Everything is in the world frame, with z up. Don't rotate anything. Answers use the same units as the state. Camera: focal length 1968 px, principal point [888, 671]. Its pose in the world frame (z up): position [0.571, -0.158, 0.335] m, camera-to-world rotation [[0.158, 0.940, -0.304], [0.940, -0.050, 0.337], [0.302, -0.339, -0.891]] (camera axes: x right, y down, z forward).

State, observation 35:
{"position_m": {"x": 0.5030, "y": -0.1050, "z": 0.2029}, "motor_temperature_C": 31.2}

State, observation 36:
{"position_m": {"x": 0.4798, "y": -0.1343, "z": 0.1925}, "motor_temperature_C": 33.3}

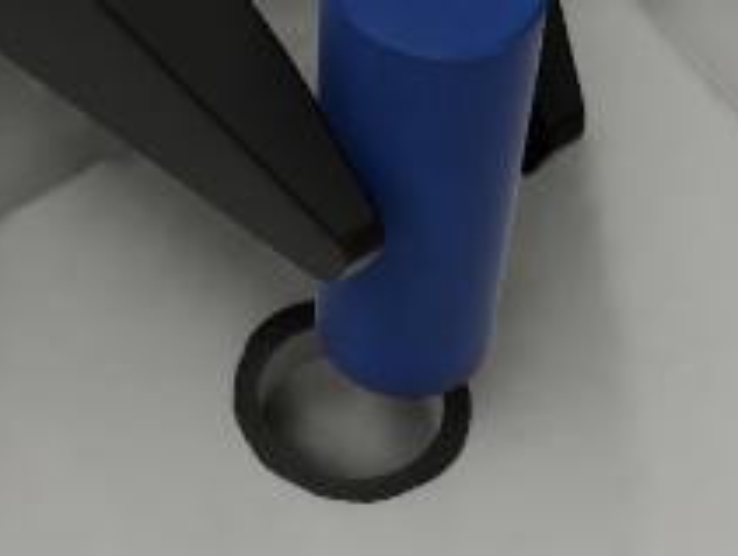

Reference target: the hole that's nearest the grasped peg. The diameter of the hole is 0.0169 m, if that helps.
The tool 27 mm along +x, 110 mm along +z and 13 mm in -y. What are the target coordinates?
{"x": 0.5068, "y": -0.1473, "z": 0.3025}

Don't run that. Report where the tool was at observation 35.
{"x": 0.5030, "y": -0.1050, "z": 0.2029}

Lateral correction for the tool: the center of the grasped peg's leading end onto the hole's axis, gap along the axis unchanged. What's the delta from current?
{"x": 0.0040, "y": -0.0047, "z": 0.0000}
